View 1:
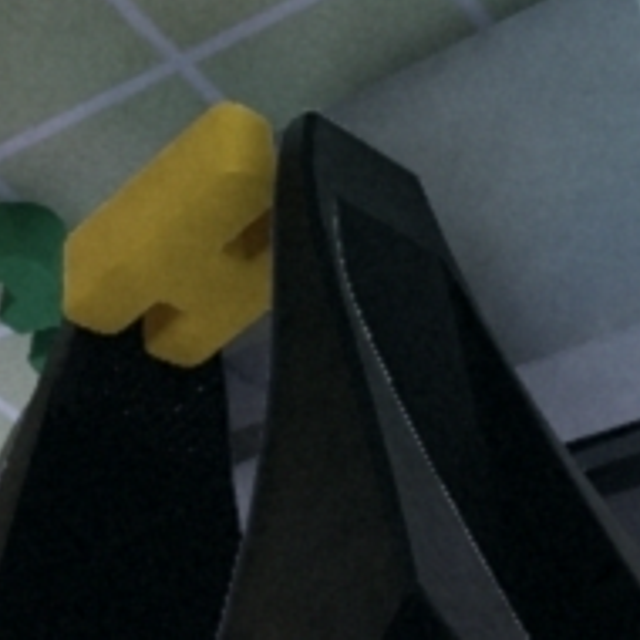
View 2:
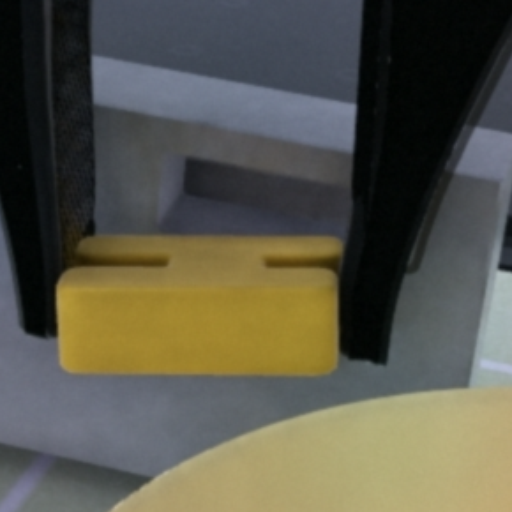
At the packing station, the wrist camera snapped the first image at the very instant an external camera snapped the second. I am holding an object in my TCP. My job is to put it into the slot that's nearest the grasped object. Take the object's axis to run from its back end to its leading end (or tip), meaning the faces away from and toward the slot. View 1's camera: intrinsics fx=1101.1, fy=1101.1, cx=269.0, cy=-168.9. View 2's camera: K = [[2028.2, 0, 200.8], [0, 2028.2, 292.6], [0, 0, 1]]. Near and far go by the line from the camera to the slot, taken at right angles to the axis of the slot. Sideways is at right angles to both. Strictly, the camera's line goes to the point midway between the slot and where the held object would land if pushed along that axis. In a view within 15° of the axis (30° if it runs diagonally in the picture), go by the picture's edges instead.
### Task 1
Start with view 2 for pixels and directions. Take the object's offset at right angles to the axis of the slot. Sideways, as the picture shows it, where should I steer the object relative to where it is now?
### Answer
Further right
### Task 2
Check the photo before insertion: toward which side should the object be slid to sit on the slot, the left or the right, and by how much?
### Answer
The right, 4 mm
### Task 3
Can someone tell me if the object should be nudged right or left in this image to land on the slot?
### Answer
It should be nudged right.
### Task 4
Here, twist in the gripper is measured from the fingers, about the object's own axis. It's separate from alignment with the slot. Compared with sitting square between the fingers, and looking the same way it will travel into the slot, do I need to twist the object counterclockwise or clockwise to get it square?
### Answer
clockwise
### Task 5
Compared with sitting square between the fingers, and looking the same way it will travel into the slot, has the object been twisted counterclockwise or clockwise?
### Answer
counterclockwise
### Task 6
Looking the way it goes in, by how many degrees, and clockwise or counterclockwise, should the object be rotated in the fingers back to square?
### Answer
It should be rotated 4° clockwise back to square.
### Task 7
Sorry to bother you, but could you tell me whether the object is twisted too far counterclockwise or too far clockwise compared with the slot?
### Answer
Counterclockwise
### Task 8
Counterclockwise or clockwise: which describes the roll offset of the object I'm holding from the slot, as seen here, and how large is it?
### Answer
Counterclockwise, 8°.
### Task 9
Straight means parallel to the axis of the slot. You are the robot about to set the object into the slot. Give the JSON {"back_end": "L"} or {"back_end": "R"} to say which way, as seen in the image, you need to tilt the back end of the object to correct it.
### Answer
{"back_end": "L"}
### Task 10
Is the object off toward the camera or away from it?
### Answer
away
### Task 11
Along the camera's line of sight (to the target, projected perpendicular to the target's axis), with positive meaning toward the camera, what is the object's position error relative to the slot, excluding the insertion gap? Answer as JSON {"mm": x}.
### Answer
{"mm": -5}
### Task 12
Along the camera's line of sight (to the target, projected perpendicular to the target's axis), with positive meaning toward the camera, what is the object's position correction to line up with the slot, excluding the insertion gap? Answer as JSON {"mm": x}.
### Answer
{"mm": 5}
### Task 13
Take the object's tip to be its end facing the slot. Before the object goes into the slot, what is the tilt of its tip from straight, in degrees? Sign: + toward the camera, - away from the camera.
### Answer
-11°
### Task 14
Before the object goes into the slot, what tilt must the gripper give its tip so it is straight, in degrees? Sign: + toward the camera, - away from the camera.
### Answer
+11°
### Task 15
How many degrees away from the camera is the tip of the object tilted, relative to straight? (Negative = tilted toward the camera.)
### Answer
11°
